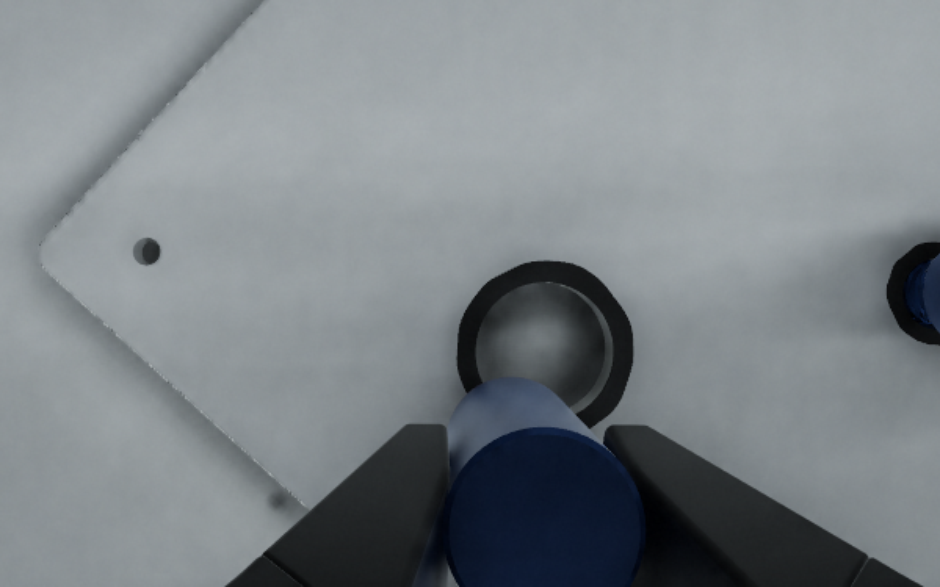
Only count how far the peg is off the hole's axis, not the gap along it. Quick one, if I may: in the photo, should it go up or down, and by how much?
Up, 11.0 mm

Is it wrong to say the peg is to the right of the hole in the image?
Yes

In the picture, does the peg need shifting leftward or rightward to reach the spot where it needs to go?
It needs shifting rightward.

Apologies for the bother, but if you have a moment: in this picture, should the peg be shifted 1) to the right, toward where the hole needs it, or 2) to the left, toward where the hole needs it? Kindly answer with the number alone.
1
